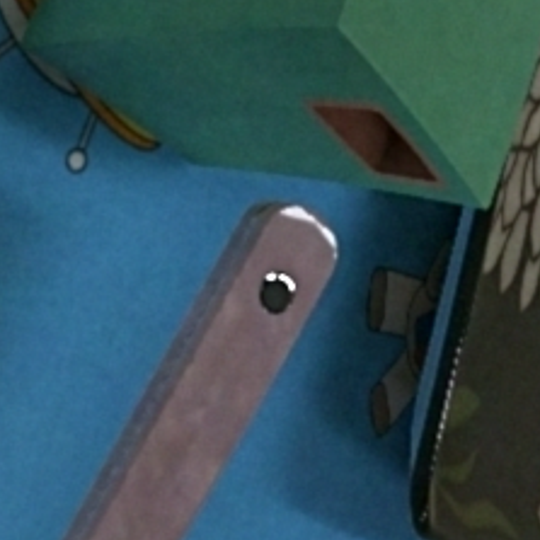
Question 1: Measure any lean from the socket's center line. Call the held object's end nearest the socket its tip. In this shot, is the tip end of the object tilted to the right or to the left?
It's tilted to the right.
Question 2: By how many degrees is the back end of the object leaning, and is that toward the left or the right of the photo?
6°, toward the left.
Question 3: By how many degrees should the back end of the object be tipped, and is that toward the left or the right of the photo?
6°, toward the right.
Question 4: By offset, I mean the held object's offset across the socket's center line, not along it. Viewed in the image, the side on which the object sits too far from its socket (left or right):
Left
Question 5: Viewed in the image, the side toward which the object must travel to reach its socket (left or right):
Right
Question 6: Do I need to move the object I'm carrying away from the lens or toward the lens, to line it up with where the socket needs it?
I need to move it toward the lens.
